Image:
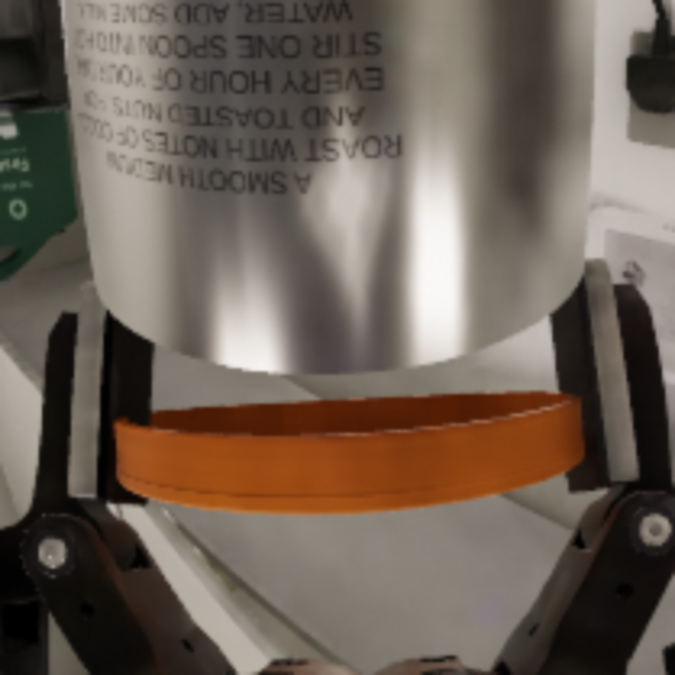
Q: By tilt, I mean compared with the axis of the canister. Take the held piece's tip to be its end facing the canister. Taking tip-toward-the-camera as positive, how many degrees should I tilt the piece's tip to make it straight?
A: 31 degrees
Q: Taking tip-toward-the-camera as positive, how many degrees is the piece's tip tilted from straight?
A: -31 degrees
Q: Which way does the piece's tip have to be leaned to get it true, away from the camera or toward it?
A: Toward
